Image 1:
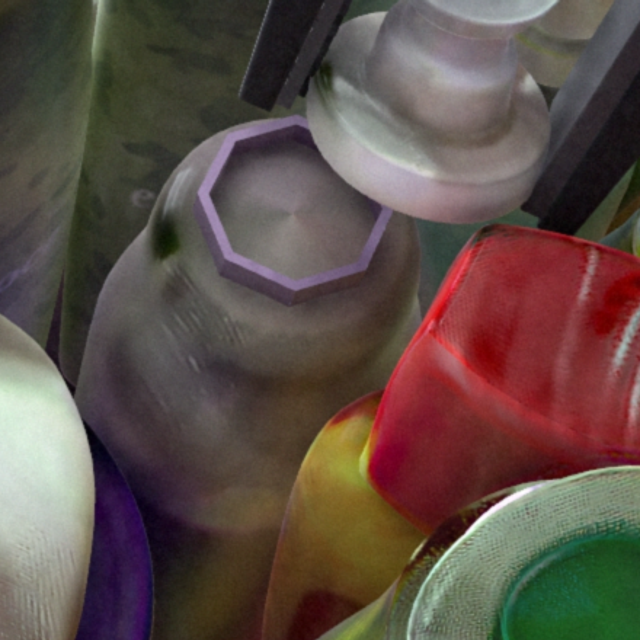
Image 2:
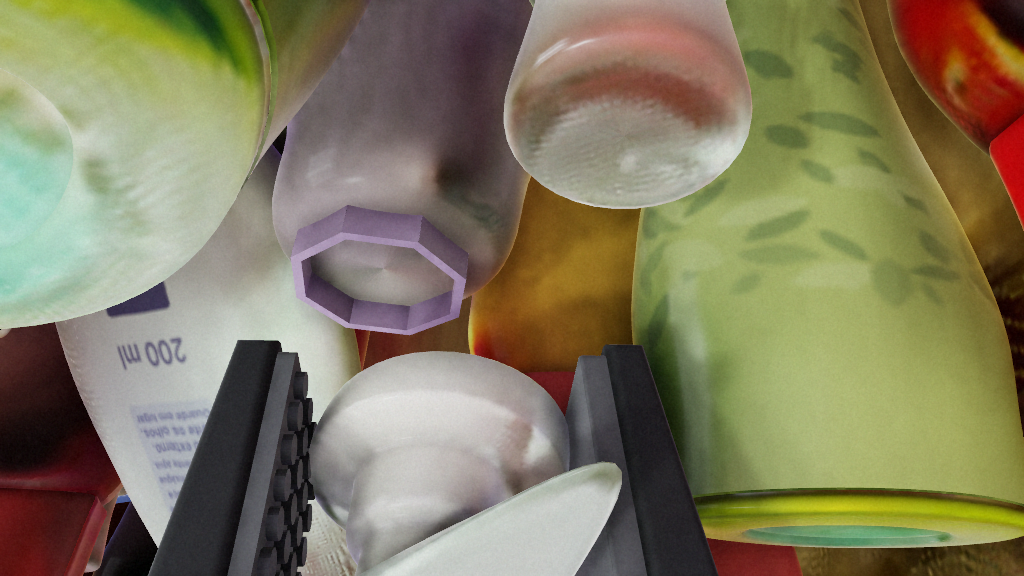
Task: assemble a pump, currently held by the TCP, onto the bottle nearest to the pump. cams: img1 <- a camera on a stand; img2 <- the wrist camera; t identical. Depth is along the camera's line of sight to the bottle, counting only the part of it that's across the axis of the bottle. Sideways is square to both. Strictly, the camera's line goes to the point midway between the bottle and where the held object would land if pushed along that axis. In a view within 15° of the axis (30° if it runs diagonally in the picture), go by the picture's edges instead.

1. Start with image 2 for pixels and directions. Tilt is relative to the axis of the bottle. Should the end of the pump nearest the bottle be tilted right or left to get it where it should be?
left
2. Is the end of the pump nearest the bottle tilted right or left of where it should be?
right
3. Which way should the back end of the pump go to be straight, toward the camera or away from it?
Away from the camera, by 20°.
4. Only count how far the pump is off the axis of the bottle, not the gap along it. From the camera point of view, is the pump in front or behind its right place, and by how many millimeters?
In front, 2.9 mm
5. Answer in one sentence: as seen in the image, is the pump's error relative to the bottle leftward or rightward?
Its error is rightward.
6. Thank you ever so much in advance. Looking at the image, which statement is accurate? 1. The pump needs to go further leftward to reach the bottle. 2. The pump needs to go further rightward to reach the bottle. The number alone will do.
1
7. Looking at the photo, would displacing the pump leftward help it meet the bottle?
Yes
